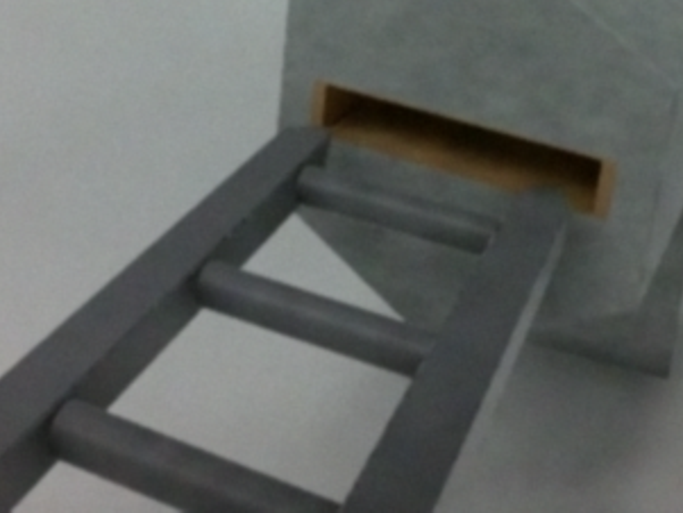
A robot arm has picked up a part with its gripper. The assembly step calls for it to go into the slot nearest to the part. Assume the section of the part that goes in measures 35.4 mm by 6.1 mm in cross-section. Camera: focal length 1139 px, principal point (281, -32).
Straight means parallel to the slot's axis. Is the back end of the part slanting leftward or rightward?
It slants rightward.

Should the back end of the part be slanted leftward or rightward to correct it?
It should be slanted leftward.

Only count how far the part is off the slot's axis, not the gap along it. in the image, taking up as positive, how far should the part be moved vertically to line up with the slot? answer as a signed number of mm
+1.6 mm

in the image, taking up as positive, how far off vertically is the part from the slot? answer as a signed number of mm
-1.6 mm

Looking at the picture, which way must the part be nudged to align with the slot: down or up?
Up

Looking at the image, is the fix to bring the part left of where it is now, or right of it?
The fix is to bring it right.

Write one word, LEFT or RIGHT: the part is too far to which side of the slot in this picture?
LEFT
